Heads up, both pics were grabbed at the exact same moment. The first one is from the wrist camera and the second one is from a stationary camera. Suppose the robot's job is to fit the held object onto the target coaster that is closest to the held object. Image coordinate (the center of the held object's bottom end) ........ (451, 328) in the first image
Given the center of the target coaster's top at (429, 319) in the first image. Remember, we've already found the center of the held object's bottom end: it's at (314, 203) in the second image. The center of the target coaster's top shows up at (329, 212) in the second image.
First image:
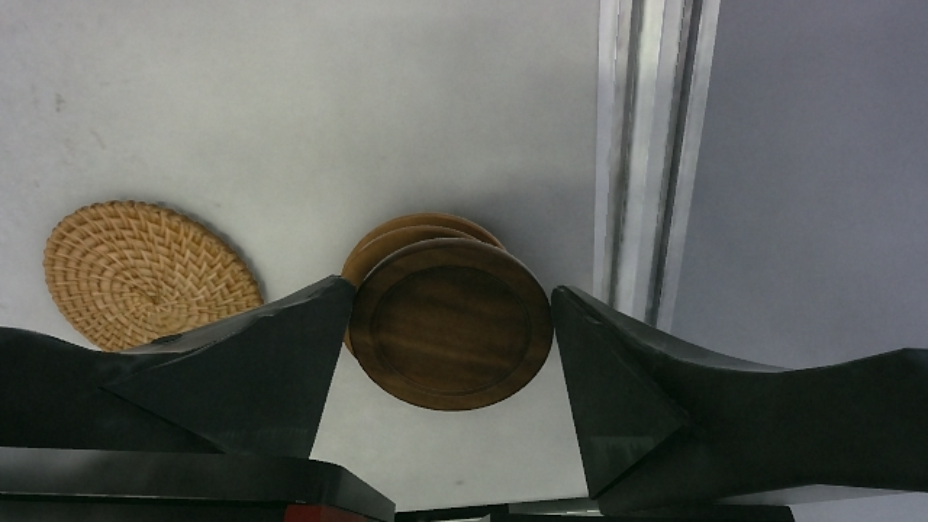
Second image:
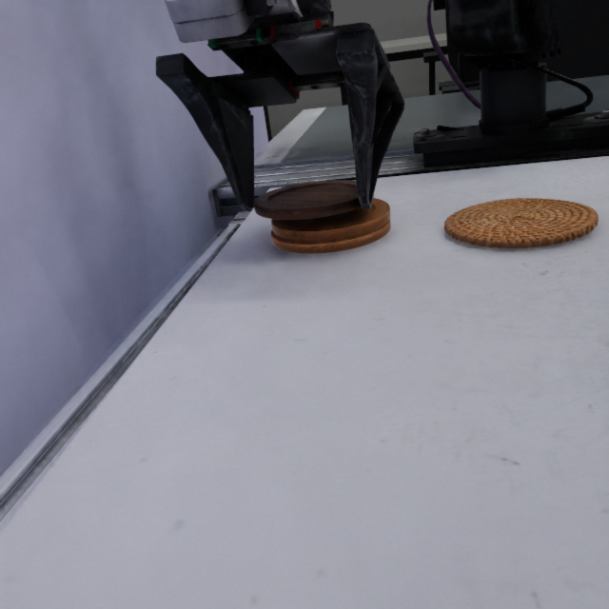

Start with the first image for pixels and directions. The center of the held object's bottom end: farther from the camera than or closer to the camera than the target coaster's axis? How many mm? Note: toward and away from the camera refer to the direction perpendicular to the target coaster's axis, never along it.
2 mm closer
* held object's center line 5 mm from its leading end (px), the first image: (451, 334)
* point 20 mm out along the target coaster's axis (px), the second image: (326, 186)
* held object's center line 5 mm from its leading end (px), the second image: (313, 197)
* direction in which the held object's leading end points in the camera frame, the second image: [0.12, 0.92, 0.37]
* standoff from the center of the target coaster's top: 8 mm
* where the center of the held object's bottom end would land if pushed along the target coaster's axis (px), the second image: (315, 213)
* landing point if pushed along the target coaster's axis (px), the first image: (452, 318)
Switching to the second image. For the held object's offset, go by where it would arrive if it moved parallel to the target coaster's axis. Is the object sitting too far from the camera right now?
Yes
